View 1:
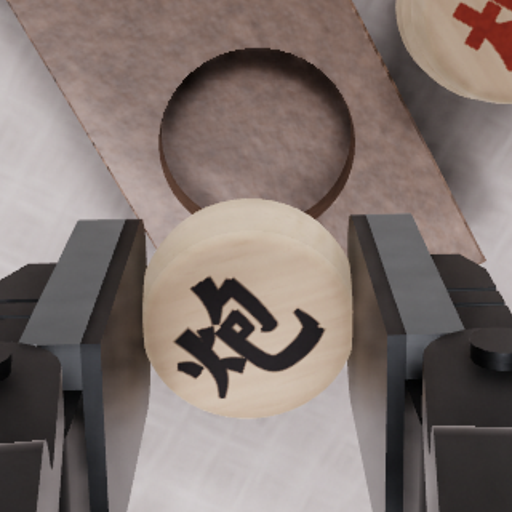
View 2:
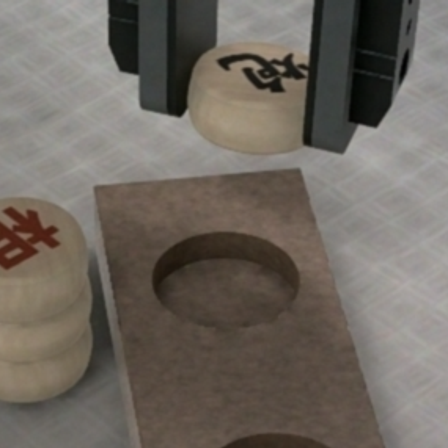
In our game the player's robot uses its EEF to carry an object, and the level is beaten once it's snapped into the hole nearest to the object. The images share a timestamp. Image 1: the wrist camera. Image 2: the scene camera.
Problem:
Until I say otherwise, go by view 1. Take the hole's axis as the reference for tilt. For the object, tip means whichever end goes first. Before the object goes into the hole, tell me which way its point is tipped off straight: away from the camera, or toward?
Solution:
Toward
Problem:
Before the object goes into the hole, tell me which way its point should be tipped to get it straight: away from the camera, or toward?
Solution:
Away
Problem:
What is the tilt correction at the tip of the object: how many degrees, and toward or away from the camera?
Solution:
8° away from the camera
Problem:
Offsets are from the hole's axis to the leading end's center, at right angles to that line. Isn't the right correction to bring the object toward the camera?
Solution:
Yes
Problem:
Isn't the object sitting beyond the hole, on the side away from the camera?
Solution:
Yes
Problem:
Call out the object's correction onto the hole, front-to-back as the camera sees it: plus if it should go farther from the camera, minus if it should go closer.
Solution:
-10.1 mm
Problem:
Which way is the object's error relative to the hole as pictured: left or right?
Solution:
Left
